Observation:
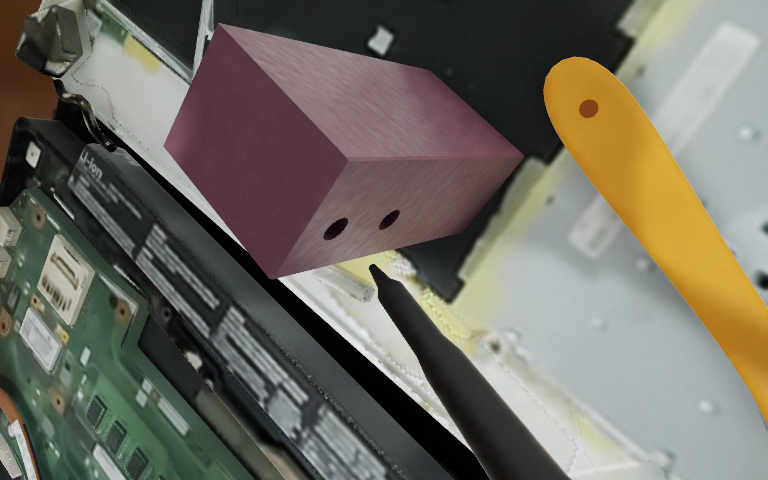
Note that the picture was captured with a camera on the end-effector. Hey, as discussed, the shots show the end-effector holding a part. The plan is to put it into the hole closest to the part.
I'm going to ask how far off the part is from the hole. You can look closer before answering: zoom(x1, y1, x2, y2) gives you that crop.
zoom(290, 180, 530, 420)
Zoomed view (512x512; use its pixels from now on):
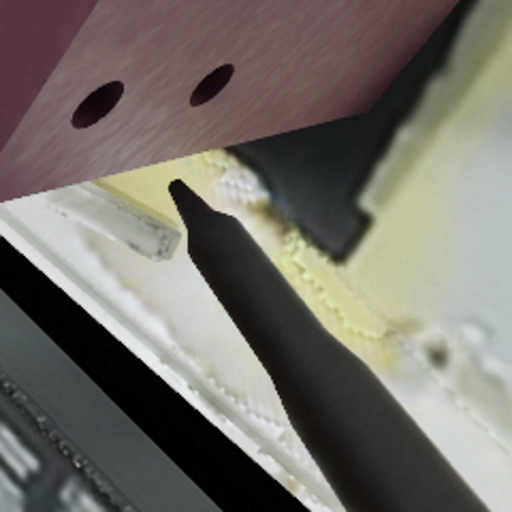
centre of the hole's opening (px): [97, 105]
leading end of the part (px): [175, 185]
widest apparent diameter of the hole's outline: 66 px
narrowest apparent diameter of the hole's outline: 26 px
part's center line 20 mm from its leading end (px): [299, 354]
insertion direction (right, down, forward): [-0.64, -0.69, 0.33]
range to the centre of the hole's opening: 10.8 cm
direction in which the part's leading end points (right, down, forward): [-0.45, -0.56, 0.70]
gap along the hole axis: 11 mm
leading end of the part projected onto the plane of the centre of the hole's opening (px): [92, 93]

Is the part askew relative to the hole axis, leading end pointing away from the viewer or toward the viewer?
away

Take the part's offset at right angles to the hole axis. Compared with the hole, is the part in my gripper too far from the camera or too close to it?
It's too close to the camera.
